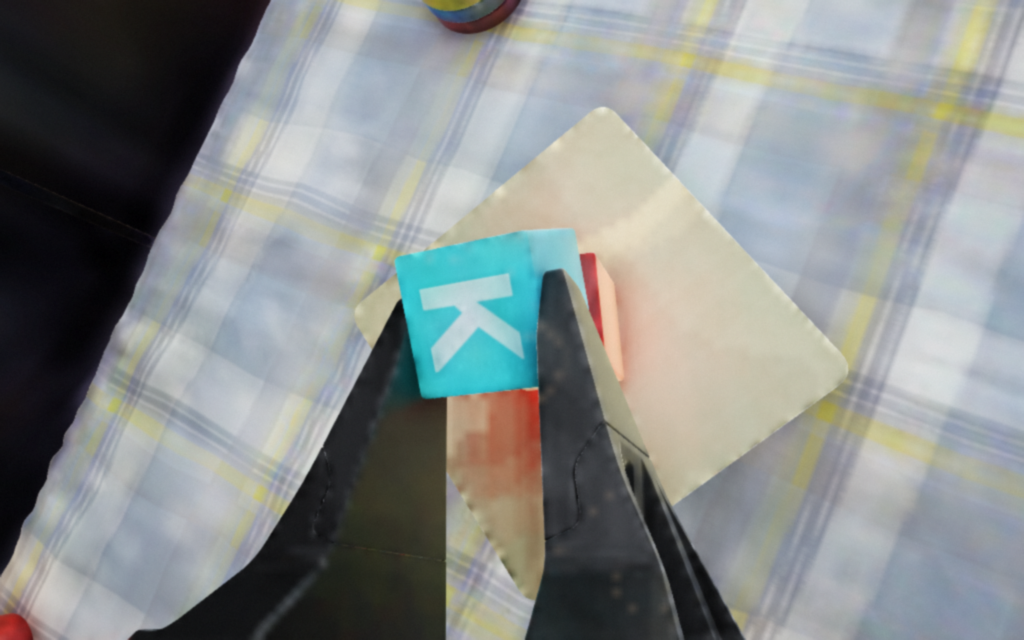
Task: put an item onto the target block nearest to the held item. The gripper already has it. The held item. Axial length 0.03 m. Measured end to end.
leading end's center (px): [527, 301]
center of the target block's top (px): [542, 315]
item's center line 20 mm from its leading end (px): [492, 312]
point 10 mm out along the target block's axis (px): [531, 306]
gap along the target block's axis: 13.9 mm
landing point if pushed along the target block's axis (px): [543, 313]
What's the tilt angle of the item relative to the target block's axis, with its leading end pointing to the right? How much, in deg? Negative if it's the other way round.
6
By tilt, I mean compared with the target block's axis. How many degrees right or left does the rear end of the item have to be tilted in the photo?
6° right.
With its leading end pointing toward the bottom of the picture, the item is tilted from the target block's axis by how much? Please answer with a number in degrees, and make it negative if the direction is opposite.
-20
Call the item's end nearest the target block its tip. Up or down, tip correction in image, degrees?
Down 20°
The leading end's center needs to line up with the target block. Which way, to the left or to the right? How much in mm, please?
0.3 mm left
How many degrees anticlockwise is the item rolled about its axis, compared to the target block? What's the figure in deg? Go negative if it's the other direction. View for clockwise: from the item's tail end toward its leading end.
0
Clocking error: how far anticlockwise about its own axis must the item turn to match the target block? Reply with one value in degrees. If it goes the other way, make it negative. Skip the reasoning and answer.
0
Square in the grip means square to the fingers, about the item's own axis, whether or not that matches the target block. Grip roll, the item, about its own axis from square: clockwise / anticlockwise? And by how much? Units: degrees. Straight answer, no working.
1 degree clockwise
